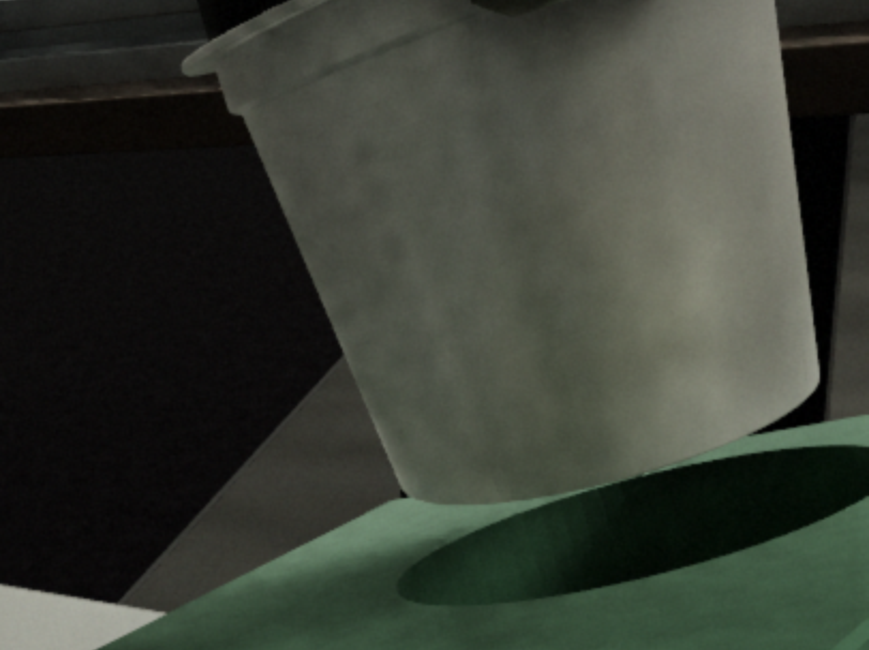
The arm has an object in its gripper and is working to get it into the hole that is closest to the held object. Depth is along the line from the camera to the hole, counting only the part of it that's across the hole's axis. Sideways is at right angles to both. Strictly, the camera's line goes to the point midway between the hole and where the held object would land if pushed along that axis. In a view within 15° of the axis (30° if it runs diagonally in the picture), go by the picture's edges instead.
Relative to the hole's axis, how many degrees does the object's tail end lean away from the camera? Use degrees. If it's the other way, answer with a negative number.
-6
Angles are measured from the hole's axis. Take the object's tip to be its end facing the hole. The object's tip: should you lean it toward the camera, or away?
toward
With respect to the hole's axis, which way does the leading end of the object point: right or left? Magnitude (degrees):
Left, 1°
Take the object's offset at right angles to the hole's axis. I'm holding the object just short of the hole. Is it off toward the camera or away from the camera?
It's off away from the camera.
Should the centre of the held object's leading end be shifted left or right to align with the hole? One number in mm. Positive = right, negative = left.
0.3
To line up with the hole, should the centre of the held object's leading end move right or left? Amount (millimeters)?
Right, 0.3 mm
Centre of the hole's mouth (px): (629, 522)
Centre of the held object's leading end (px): (597, 430)
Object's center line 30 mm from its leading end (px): (508, 112)
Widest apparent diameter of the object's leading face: 436 px
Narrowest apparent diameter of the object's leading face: 99 px
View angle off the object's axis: 76°
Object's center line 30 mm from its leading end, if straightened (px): (503, 115)
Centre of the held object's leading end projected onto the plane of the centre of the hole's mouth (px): (623, 514)
